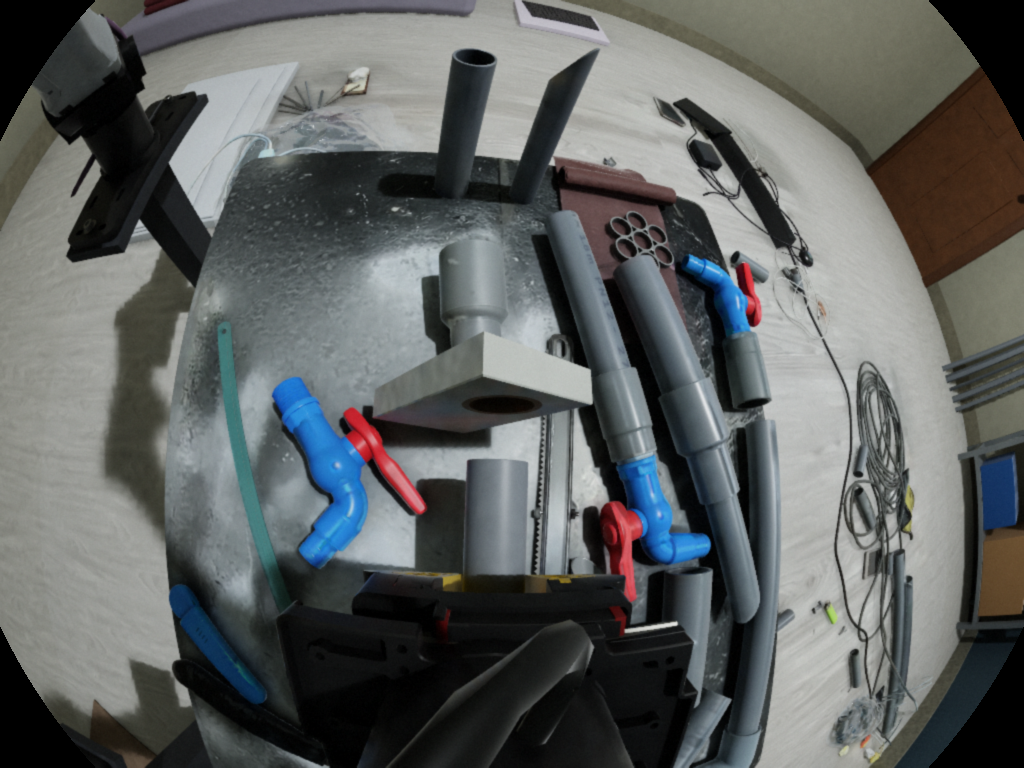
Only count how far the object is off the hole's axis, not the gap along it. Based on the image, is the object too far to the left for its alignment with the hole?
Yes

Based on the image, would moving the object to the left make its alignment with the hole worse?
Yes

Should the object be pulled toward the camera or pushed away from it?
pulled

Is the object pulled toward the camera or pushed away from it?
pushed

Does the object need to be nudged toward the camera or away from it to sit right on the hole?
Toward it

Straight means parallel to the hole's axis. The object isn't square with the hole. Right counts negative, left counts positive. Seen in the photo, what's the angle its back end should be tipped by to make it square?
-1.6°

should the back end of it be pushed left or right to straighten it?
right

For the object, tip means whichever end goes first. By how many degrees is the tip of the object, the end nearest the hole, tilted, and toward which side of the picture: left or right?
1.6° to the right
